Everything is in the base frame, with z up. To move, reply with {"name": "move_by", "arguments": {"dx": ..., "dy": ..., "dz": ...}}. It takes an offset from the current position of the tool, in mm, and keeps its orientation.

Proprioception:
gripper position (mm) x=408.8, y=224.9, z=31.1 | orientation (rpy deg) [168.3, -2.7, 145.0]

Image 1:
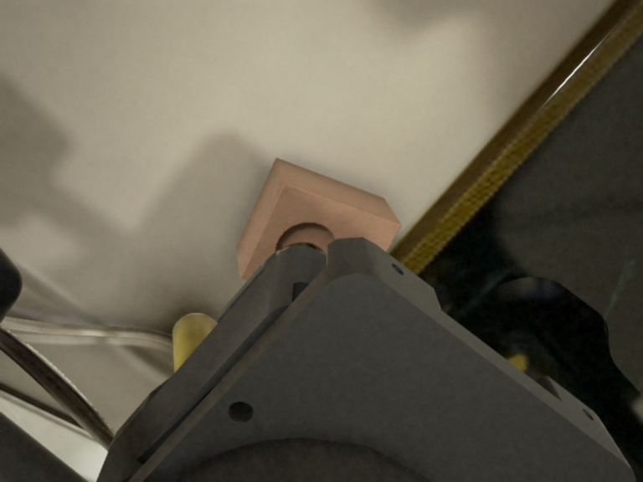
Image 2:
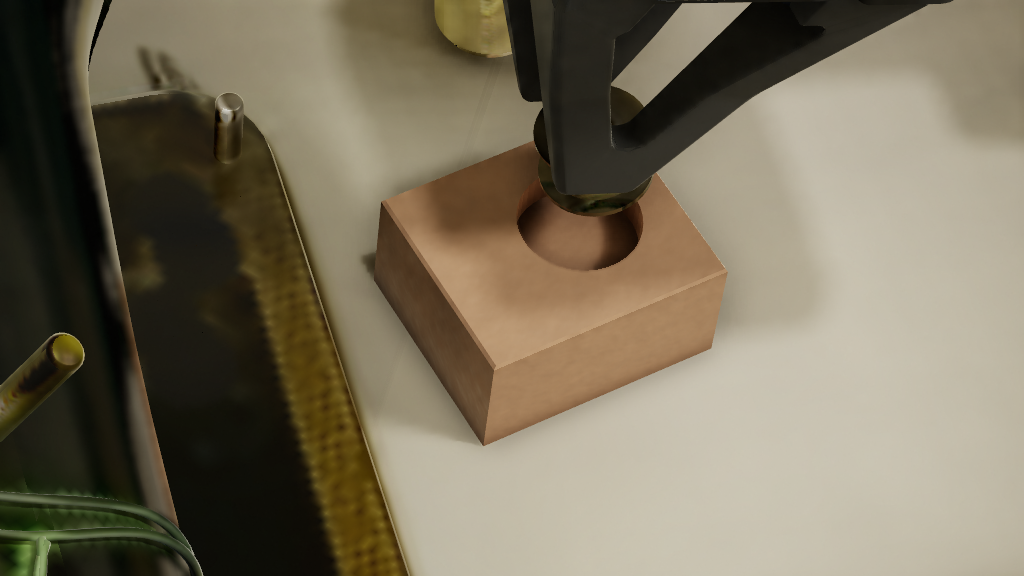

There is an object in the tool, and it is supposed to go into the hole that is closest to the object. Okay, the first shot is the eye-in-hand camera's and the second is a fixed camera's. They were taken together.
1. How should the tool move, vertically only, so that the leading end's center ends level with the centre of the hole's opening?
{"name": "move_by", "arguments": {"dx": 0.0, "dy": 0.0, "dz": -9.2}}

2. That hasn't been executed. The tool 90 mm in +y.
{"name": "move_by", "arguments": {"dx": 0.0, "dy": 90.0, "dz": 0.0}}
